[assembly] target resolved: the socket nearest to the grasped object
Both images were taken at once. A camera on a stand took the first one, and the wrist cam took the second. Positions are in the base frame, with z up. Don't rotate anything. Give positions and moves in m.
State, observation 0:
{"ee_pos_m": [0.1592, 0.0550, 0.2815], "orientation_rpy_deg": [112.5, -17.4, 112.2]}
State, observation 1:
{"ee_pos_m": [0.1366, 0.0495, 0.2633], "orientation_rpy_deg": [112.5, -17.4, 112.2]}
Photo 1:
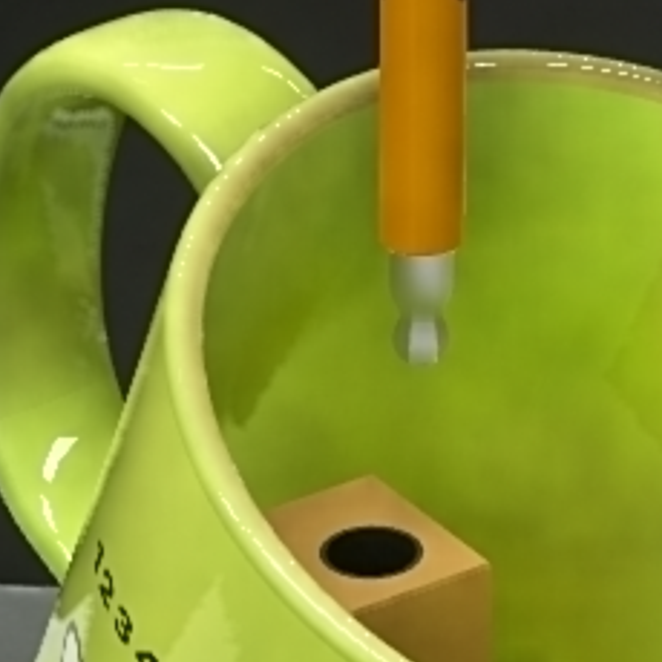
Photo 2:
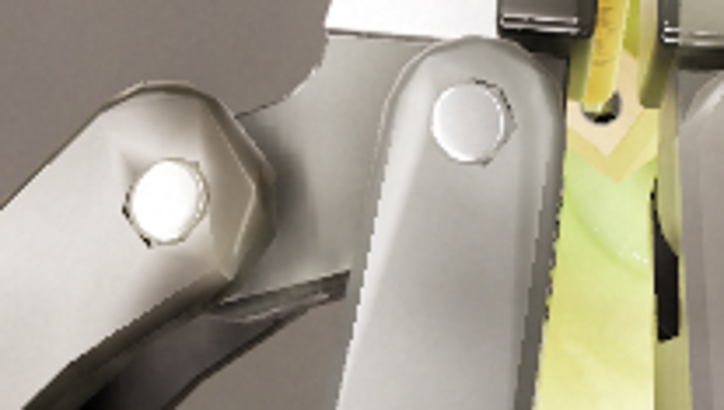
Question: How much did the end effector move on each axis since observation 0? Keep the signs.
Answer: [-0.0226, -0.0055, -0.0182]
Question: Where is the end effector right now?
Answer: [0.1366, 0.0495, 0.2633]
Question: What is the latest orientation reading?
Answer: [112.5, -17.4, 112.2]
